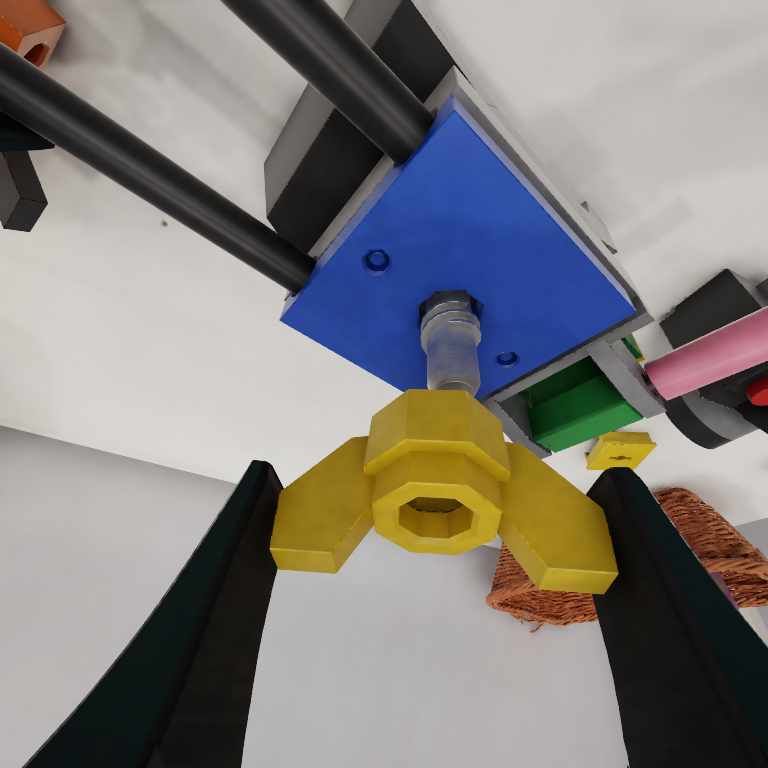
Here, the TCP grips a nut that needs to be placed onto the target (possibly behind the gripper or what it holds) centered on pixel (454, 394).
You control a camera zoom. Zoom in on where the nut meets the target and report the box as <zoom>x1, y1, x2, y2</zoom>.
<zoom>290, 290, 650, 650</zoom>
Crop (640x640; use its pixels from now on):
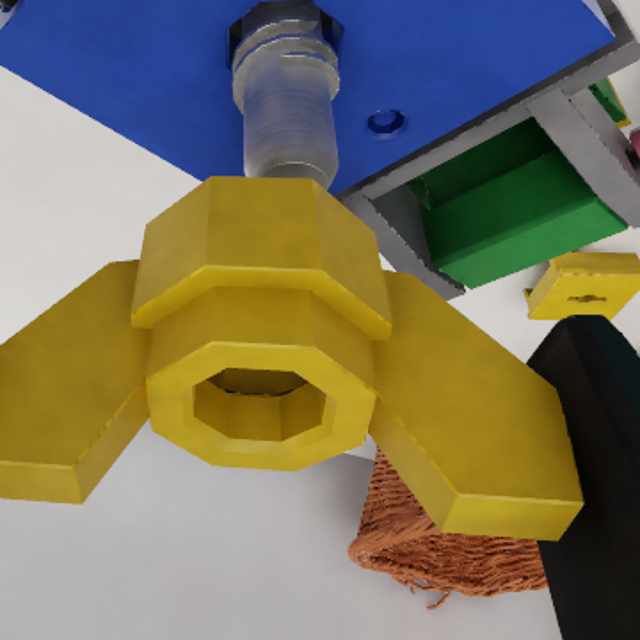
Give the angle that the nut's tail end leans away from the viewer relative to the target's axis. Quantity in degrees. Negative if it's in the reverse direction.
-12
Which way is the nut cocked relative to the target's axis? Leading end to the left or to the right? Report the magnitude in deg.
0°
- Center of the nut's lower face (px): (256, 258)
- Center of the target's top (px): (292, 186)
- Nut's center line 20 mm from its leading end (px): (257, 367)
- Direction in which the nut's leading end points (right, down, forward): [0.09, -0.63, 0.77]
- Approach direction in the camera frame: [0.06, -0.77, 0.63]
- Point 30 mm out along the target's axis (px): (304, 354)
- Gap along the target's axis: 14.0 mm
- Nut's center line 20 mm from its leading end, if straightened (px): (259, 382)
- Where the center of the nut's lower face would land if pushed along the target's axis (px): (254, 187)
